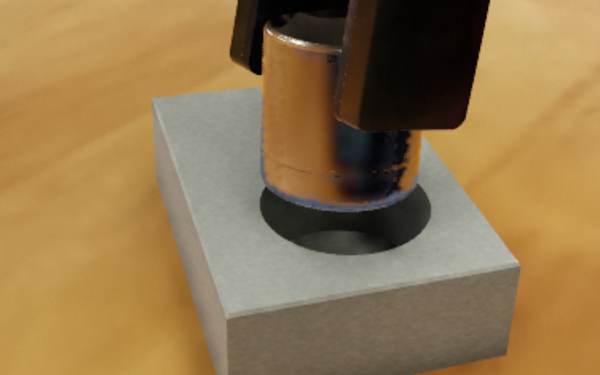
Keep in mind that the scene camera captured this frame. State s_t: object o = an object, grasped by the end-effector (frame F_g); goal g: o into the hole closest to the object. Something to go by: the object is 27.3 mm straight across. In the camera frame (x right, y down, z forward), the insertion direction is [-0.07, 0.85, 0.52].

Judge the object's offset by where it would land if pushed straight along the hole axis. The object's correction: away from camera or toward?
Away from the camera.
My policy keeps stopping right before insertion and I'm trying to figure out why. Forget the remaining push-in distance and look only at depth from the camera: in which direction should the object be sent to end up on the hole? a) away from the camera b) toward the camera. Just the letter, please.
a
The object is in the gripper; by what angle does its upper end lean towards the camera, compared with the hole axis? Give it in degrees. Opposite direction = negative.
-11
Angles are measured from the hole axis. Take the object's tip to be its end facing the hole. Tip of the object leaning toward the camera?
Yes
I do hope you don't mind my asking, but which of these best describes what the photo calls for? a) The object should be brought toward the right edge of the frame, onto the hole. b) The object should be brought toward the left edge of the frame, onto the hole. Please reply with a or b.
a
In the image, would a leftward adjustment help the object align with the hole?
No
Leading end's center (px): (338, 184)
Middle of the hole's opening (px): (345, 203)
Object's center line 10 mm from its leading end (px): (341, 129)
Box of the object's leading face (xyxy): [260, 156, 415, 215]
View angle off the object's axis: 68°
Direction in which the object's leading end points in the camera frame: [-0.07, 0.94, 0.35]
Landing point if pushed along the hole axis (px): (337, 205)
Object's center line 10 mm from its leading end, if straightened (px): (341, 134)
